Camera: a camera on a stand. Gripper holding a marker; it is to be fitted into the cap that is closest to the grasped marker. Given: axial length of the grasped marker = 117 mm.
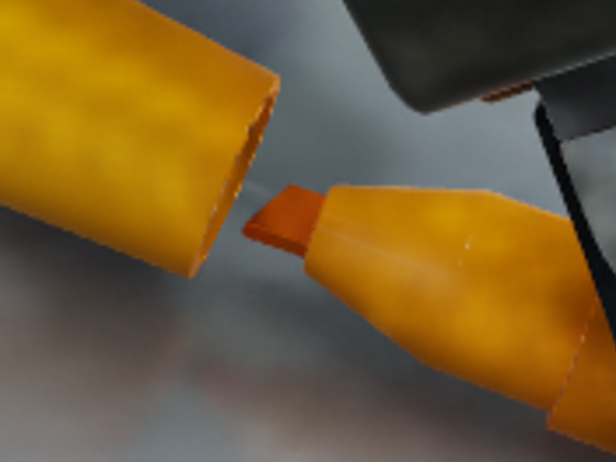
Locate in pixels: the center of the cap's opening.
(235, 178)

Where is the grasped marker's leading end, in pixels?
(250, 210)

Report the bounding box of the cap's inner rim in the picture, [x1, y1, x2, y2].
[196, 91, 274, 265]

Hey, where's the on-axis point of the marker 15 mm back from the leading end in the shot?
(441, 279)

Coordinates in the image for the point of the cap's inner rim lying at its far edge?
(241, 181)

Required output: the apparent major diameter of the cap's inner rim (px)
190 px

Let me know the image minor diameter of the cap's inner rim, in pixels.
14 px

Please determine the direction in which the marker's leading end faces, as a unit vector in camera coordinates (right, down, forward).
[-0.94, -0.33, -0.08]

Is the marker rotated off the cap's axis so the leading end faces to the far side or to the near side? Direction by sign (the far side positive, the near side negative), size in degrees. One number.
2

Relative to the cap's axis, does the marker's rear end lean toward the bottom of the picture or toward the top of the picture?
up

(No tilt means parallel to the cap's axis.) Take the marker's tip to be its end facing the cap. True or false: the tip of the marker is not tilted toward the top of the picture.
True

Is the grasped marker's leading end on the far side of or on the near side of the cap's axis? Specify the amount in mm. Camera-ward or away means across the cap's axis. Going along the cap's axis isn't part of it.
Can't tell exactly from this view: probably between 5.0 mm to the near side and 10.0 mm to the far side. I'd look again from closer, or from another side.

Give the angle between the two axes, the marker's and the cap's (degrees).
5°

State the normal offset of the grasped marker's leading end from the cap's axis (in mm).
5.5 mm
